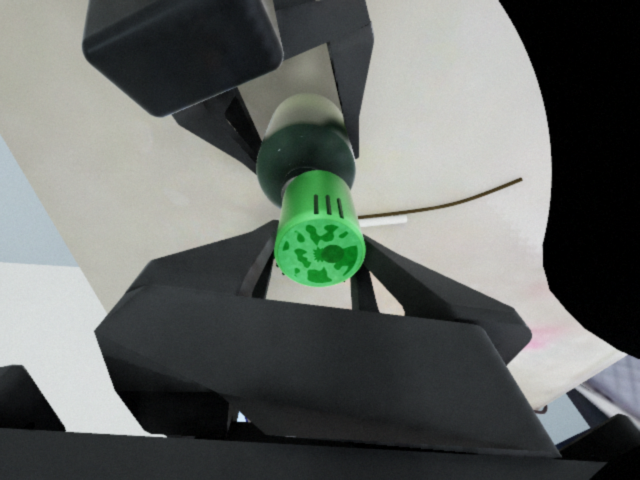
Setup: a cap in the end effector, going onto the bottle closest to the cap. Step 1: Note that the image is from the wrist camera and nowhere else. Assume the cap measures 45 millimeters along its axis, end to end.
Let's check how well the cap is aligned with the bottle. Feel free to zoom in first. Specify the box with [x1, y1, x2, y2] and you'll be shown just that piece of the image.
[240, 130, 390, 280]
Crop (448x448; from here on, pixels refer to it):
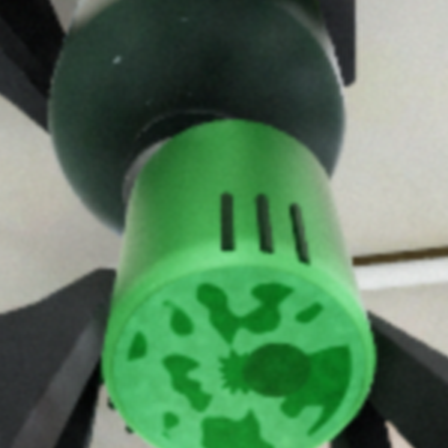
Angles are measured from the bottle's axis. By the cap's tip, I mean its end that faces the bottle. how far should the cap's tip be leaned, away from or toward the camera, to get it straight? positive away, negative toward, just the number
-5°
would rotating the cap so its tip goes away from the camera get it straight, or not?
no
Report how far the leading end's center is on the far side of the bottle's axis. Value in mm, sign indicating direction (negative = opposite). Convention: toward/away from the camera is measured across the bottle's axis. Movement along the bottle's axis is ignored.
+1.5
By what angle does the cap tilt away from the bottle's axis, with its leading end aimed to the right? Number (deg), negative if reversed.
-1
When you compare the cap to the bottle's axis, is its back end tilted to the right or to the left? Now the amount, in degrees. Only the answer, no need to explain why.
Right, 1 degree
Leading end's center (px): x=232, y=218
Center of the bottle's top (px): x=194, y=202
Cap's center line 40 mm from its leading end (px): x=238, y=351
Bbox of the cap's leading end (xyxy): [128, 119, 334, 304]
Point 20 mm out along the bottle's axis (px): x=191, y=267
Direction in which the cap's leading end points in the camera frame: [-0.03, -0.57, 0.82]
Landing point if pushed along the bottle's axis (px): x=232, y=210
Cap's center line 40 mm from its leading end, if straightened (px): x=234, y=370
